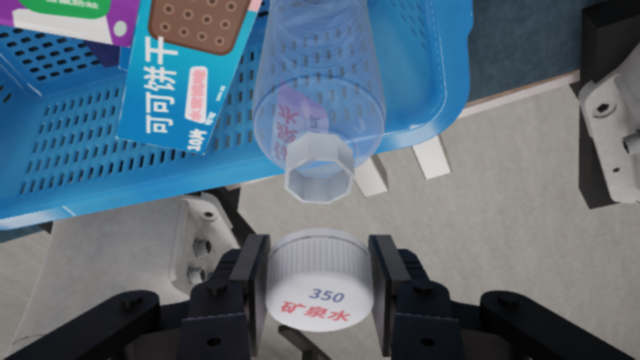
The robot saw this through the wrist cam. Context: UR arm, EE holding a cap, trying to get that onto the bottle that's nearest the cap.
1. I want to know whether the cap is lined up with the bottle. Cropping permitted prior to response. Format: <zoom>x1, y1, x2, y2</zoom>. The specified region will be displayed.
<zoom>170, 70, 460, 360</zoom>
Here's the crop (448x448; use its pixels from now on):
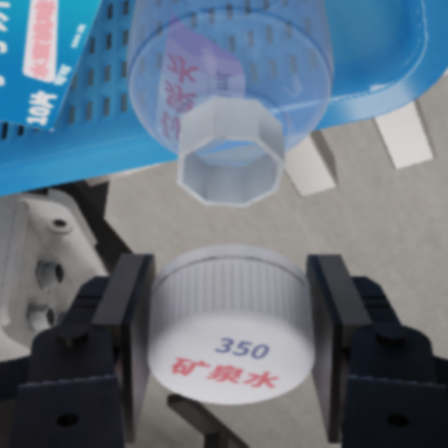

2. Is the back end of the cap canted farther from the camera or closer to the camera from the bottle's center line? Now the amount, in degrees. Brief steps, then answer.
If it were straight, the cap would be seen about 57° from end-on
It's seen about 54° from end-on
Its back end leans 57 - 54 = 3° closer to the camera, so its leading end points farther from the camera
So: 3 deg closer

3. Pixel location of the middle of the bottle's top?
(230, 173)

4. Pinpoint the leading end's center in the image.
(230, 293)

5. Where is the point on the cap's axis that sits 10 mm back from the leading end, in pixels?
(231, 334)

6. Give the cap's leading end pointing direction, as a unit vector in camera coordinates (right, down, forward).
[-0.01, -0.70, 0.72]

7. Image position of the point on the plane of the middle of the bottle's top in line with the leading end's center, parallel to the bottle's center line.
(229, 166)
